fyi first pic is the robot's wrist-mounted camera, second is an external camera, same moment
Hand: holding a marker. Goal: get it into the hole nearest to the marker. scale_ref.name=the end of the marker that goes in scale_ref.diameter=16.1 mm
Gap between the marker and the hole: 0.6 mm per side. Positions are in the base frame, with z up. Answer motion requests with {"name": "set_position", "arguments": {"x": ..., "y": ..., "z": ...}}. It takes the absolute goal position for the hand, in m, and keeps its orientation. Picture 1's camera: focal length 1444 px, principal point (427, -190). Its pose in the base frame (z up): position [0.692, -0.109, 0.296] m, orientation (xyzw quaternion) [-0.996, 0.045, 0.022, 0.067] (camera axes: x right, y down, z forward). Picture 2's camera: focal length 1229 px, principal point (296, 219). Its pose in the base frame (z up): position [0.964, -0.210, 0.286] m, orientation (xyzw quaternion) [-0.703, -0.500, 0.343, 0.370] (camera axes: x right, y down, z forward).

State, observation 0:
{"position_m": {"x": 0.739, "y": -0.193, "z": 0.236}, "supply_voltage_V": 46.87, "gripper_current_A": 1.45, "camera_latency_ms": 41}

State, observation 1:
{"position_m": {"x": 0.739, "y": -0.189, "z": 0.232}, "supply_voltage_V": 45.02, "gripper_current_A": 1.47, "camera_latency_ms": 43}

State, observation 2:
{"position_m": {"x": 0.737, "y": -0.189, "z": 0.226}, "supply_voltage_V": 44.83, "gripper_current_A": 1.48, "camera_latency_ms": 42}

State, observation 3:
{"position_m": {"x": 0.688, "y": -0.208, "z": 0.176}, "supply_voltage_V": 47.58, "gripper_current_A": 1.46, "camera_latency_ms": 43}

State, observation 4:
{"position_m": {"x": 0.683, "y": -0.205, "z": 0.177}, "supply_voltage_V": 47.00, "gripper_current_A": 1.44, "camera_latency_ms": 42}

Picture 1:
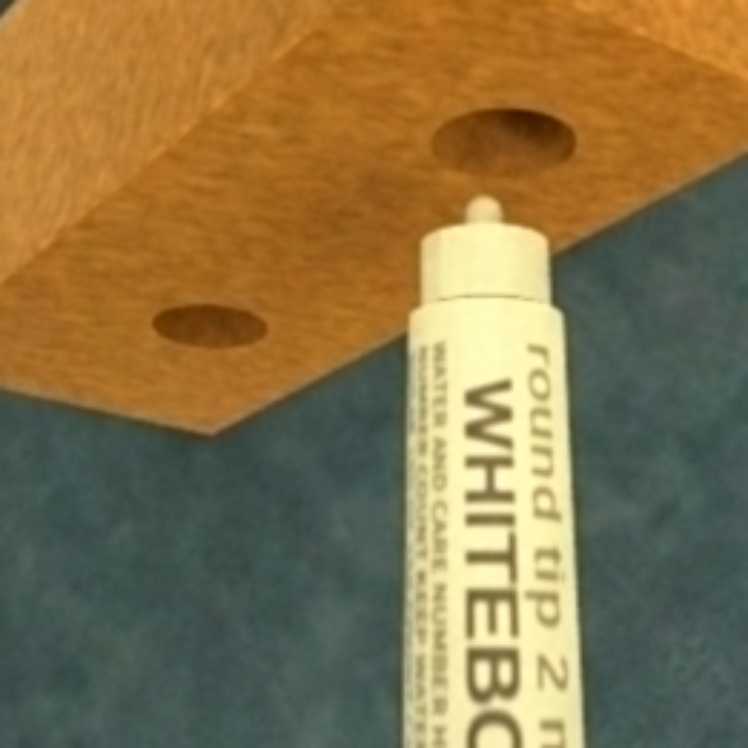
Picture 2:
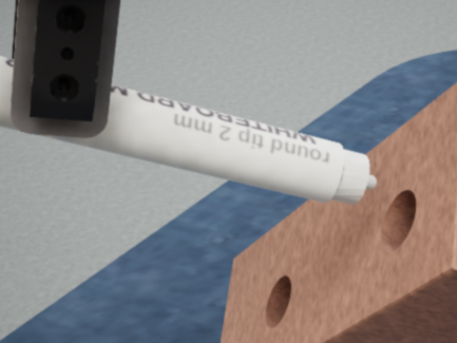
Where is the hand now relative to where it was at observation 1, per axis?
{"x": -0.056, "y": -0.016, "z": -0.055}

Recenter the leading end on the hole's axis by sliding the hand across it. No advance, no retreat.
{"name": "set_position", "arguments": {"x": 0.685, "y": -0.209, "z": 0.171}}

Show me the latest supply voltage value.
47.00 V
